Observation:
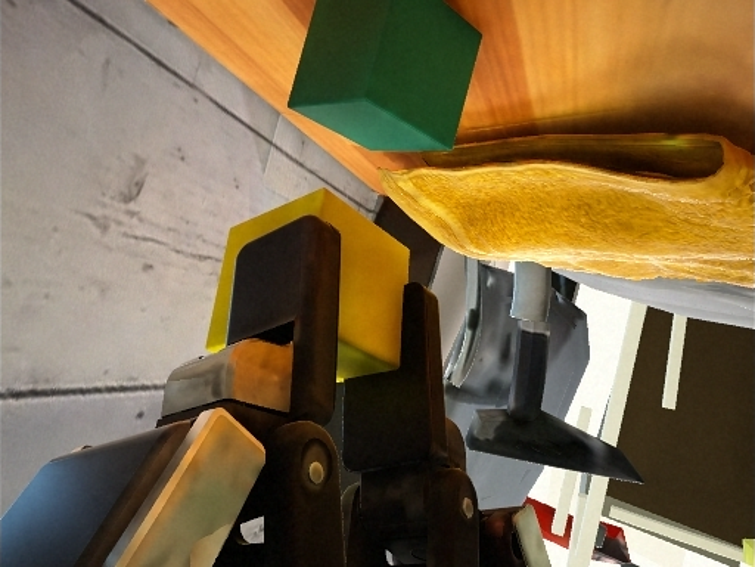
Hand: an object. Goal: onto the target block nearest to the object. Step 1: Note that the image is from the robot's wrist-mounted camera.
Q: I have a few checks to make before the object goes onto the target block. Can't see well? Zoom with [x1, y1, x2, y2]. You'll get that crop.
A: [150, 0, 530, 380]
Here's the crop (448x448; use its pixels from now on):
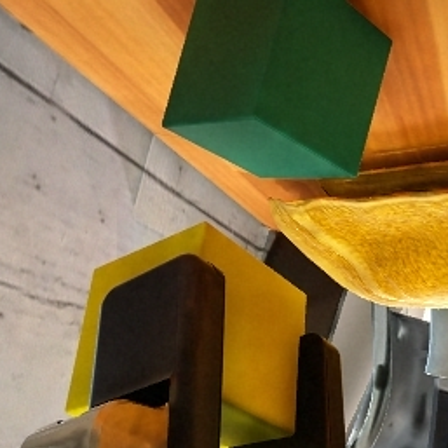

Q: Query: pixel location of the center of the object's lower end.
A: (201, 281)

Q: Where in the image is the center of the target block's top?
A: (258, 152)

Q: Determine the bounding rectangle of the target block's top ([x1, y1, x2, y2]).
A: [158, 117, 358, 179]

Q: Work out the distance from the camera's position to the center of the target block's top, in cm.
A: 15.0 cm

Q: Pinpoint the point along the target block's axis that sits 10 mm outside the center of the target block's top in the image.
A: (245, 200)

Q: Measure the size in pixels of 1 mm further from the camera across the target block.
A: 1.4

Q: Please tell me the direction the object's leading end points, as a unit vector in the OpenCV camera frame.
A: [0.07, -0.89, 0.45]

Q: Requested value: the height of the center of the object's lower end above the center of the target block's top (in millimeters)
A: 28

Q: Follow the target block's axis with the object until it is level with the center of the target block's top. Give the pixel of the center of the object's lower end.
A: (239, 139)

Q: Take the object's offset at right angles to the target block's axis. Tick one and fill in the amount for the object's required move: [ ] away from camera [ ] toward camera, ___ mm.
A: Away from camera, 5 mm

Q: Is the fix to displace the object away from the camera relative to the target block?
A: Yes

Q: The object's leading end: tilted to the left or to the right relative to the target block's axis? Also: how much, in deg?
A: 7° left

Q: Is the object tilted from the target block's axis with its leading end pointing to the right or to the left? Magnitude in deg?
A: 7° left

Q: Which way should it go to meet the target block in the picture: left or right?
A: Right

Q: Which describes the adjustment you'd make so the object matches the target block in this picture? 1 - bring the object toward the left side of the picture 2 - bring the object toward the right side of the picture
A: 2

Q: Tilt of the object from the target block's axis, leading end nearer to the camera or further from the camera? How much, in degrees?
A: 26° further

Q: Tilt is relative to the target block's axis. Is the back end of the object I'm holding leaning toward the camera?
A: Yes.

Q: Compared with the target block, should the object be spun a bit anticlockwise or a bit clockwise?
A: anticlockwise

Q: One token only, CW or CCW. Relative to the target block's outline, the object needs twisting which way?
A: CCW
